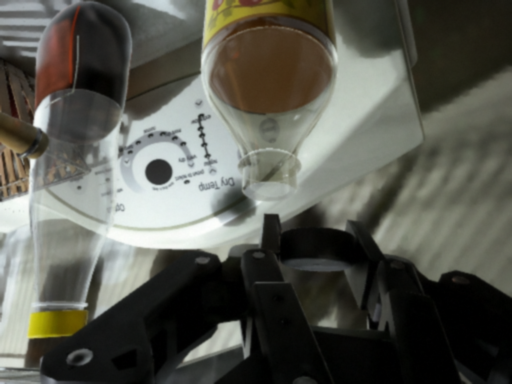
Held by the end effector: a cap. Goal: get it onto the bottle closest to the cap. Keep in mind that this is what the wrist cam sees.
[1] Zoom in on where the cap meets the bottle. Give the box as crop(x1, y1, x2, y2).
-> crop(220, 70, 480, 330)
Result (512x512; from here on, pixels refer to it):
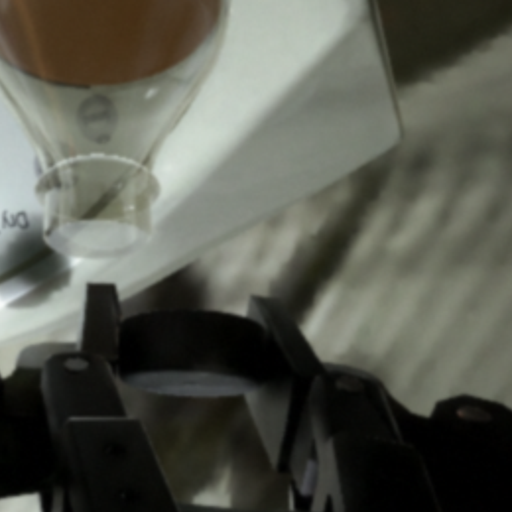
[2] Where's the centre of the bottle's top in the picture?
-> (97, 241)
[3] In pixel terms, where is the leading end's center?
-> (190, 328)
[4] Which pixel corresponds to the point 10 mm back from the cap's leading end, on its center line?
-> (190, 376)
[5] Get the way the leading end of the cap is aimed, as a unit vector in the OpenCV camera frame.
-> [0.08, -0.93, 0.36]
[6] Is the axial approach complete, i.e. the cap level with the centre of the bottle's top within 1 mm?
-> no
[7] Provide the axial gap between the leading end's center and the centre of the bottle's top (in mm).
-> 21.6
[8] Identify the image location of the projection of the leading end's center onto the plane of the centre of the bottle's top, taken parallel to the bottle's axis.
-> (185, 234)
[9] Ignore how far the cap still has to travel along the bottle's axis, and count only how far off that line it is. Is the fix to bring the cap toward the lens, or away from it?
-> Away from the lens, 2.1 mm.
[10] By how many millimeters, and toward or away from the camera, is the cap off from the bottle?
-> 2.1 mm toward the camera.
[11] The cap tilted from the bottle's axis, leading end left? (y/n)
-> no
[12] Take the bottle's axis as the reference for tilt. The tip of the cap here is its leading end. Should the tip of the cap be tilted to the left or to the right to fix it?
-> The tip should be tilted to the left.
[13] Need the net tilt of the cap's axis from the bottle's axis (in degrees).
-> 4
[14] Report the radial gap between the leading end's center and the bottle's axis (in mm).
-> 19.7
